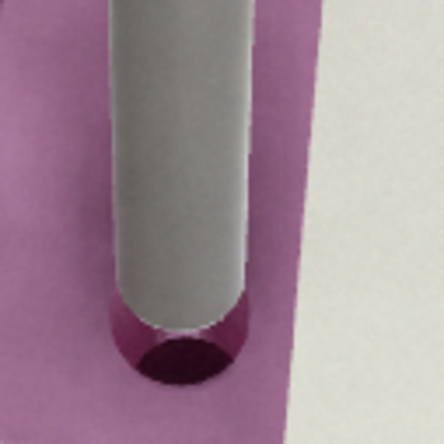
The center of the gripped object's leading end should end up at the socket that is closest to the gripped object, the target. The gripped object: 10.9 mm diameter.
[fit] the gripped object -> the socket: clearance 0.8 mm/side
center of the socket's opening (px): (179, 313)
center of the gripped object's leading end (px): (179, 289)
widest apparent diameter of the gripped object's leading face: 127 px
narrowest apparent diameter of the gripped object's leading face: 101 px
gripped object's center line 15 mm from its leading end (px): (180, 169)
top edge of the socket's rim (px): (178, 243)
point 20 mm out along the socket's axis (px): (174, 258)
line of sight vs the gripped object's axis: 39.3 degrees
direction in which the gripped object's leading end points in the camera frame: [0.03, 0.80, 0.61]
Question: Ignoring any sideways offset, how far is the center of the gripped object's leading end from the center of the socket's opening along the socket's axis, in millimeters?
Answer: Can't tell exactly when looking along the axis: probably 0 to 9 mm. A side view would settle it.
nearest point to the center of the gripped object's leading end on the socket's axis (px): (177, 296)
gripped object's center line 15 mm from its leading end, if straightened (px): (176, 245)
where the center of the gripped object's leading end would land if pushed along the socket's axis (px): (181, 306)
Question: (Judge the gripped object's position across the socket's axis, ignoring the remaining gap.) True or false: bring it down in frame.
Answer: True
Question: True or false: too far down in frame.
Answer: False
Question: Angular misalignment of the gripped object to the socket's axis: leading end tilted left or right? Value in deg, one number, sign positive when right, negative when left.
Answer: -1.7
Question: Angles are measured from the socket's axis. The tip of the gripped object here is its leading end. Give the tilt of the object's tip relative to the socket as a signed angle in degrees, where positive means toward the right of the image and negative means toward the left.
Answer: -1.7°
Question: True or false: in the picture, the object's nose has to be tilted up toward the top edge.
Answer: True
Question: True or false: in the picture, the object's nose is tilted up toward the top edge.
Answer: False
